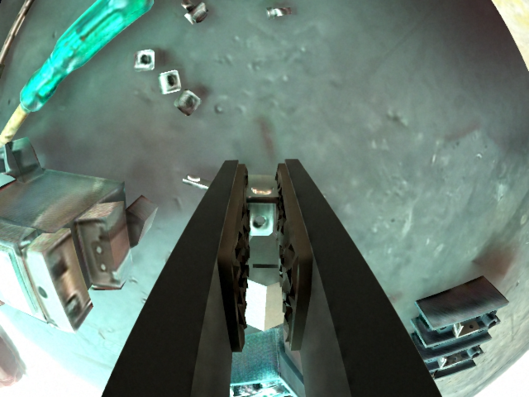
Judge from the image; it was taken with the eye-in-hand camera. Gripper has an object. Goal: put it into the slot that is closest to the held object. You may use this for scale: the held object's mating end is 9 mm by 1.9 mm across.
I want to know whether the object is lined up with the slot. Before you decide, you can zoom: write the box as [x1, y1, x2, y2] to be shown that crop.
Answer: [170, 140, 320, 290]
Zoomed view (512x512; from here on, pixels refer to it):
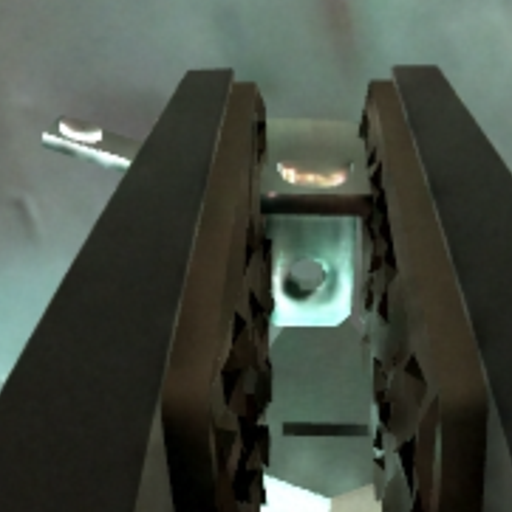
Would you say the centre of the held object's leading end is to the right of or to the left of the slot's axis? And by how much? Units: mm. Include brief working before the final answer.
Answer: Leading end at (305, 320), slot at (325, 429)
Gap along the axis ≈ 14.0 mm
Pushed straight in, it lands at (301, 430)
Its miss has a component of 24.2 px to the left
Scale that way ≈ 9.07 px/mm
Offset = 24.2 / 9.07 = 2.7 mm
=> left, 2.7 mm
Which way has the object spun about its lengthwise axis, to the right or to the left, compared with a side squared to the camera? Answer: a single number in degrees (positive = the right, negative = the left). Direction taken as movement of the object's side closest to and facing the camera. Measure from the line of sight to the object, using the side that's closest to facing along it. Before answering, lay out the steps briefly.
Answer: Across its leading end, its midline runs from (261, 319) to (349, 320)
Square to the camera, that would run from (261, 318) to (349, 321)
So it's rolled about 2° to the right
=> 2
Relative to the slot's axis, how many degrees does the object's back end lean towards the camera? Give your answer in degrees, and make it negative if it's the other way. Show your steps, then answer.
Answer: If it were straight, the object would be seen about 62° from end-on
It's seen about 54° from end-on
Its back end leans 62 - 54 = 8° nearer to the camera, so its leading end points further from the camera
=> 8
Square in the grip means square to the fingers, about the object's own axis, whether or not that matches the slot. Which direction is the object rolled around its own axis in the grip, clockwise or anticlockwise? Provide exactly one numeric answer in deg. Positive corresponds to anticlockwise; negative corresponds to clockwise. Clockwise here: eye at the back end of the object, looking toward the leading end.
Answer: 1
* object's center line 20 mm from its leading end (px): (311, 144)
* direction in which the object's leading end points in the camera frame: [-0.04, 0.88, 0.47]
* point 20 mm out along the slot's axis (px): (334, 267)
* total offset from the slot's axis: 2.7 mm
